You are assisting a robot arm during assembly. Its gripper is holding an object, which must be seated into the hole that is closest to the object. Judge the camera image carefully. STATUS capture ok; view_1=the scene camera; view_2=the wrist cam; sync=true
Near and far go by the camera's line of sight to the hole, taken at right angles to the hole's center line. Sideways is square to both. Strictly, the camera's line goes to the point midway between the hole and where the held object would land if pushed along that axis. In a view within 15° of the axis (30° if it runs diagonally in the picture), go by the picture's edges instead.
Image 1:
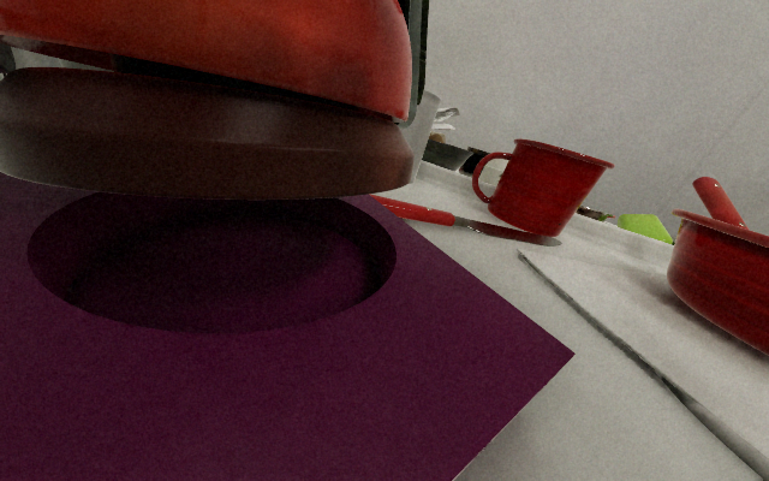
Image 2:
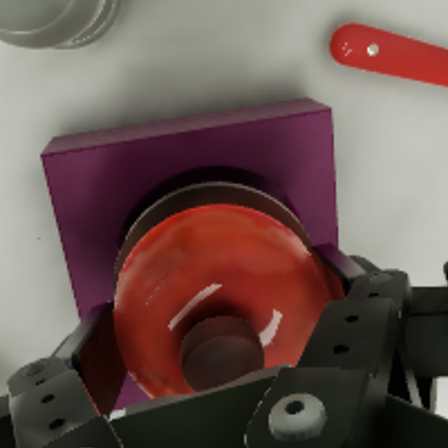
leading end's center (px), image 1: [266, 164]
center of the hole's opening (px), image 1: [267, 222]
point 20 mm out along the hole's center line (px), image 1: [271, 147]
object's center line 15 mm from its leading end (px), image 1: [259, 93]
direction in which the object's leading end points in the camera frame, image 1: [-0.10, 0.92, 0.39]
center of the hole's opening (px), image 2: [212, 256]
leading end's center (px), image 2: [217, 280]
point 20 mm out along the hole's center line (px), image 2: [221, 286]
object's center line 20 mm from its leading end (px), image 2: [219, 309]
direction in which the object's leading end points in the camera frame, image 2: [-0.01, -0.12, 0.99]
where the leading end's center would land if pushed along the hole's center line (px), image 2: [210, 257]
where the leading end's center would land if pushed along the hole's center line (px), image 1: [263, 222]
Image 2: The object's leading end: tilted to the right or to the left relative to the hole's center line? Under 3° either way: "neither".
right
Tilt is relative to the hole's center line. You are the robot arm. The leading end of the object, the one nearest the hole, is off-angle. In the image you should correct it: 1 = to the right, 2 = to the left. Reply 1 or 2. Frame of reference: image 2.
2
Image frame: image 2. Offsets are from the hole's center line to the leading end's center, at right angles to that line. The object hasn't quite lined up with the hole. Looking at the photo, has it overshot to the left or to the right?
It has overshot to the left.
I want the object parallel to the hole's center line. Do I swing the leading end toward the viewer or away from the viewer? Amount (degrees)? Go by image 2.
9° toward
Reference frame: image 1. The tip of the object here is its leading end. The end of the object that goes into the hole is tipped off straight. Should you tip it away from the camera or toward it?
away
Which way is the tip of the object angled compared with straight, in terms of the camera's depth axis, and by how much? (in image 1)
Toward the camera, 7°
